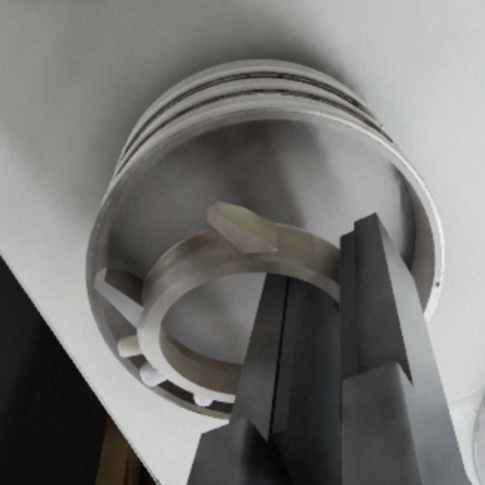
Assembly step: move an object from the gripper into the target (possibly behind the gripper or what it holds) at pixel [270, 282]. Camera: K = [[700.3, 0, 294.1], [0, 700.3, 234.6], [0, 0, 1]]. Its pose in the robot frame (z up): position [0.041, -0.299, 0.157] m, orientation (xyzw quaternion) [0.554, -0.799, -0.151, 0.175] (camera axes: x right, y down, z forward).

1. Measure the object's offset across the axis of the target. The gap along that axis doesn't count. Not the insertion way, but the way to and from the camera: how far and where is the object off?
1.2 mm too close to the camera
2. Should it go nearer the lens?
No
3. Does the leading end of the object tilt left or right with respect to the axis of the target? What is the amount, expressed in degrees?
4° right
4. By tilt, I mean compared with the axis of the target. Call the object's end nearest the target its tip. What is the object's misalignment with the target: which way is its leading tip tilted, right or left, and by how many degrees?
Right, 4 degrees
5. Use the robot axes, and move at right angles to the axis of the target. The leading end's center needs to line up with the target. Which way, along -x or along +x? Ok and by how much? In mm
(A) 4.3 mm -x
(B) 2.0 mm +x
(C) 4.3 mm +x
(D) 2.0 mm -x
D
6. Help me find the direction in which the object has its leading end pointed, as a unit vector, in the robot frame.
[0.24, -0.14, -0.96]
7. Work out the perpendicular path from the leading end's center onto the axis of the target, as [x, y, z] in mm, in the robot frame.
[-2.0, -3.1, 0.0]
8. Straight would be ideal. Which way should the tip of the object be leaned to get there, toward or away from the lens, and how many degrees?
Away from the lens, 16°
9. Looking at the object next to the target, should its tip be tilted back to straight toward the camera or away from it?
Its tip should be tilted back away from the camera.
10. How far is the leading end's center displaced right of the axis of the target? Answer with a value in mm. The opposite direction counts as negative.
-3.5
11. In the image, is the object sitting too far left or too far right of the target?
Left
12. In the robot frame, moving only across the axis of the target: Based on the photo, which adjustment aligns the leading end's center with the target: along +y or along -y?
-y
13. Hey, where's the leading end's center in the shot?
(254, 301)
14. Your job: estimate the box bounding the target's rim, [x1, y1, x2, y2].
[97, 118, 434, 415]
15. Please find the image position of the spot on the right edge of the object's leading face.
(364, 291)
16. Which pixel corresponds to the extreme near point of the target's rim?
(248, 119)
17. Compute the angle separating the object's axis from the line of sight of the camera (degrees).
47
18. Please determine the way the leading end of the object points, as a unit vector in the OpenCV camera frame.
[-0.06, -0.67, 0.74]
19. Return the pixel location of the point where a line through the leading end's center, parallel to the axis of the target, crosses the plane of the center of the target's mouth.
(251, 279)
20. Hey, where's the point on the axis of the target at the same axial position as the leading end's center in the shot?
(274, 304)
